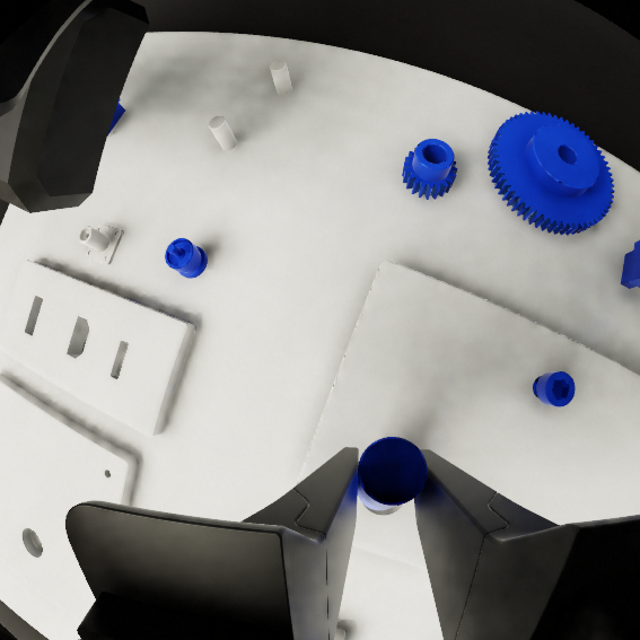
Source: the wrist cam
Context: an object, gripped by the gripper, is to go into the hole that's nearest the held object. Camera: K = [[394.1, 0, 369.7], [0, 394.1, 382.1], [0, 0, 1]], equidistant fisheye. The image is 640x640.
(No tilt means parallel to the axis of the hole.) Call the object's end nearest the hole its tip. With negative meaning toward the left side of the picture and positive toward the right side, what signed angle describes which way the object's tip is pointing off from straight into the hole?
-4°
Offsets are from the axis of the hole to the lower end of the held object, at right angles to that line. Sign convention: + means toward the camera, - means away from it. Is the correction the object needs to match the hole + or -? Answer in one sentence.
The correction is -.
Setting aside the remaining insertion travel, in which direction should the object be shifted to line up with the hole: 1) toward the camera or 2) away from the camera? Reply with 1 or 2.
2
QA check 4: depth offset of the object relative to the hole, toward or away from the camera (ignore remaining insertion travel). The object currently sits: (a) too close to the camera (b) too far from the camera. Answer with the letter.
a
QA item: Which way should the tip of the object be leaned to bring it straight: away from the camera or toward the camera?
The tip should be leaned 20° toward the camera.
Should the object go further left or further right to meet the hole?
right
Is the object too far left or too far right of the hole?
left
